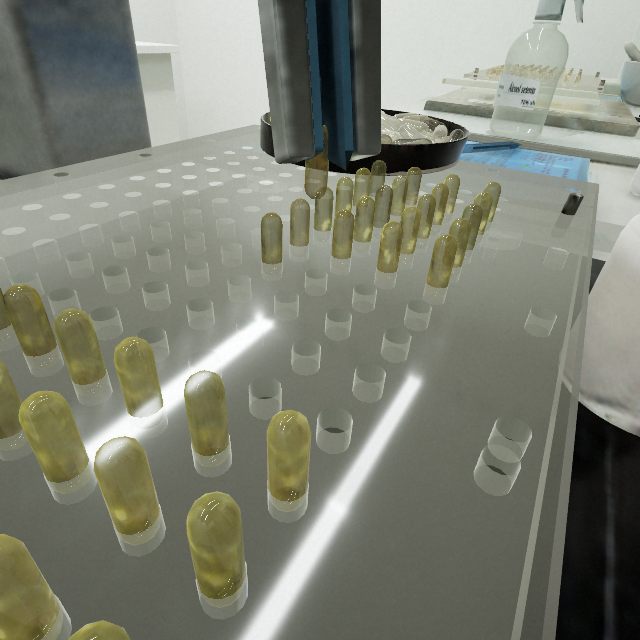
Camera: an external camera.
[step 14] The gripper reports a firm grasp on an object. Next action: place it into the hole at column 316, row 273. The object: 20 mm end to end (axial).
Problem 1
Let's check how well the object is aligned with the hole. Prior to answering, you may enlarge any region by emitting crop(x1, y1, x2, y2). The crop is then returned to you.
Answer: crop(220, 120, 420, 320)
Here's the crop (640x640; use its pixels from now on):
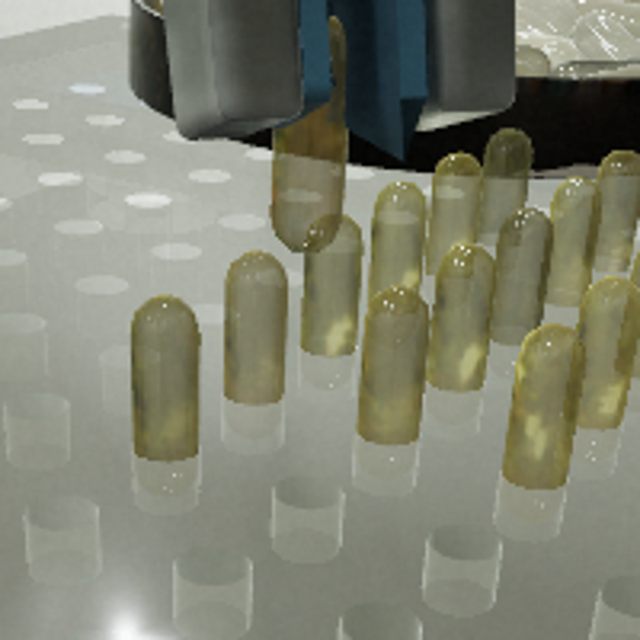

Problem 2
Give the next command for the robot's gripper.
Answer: Swing the object's rear end 3 degrees further from the camera, pivoting on its bottom. Move the object 1 mm to the right and 8 mm nearer to the camera. Then slide it straight in.

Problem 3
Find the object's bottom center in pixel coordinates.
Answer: (304, 252)

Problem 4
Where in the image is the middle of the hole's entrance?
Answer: (308, 492)

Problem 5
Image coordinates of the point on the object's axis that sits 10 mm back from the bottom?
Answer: (311, 135)

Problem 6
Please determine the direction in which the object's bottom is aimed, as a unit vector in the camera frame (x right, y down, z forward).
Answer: [-0.06, 0.80, 0.60]

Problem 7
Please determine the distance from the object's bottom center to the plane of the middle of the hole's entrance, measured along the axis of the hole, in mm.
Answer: 19

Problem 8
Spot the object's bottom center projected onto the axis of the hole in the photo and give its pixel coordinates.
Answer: (319, 287)

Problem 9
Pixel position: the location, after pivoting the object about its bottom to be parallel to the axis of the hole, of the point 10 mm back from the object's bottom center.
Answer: (310, 133)
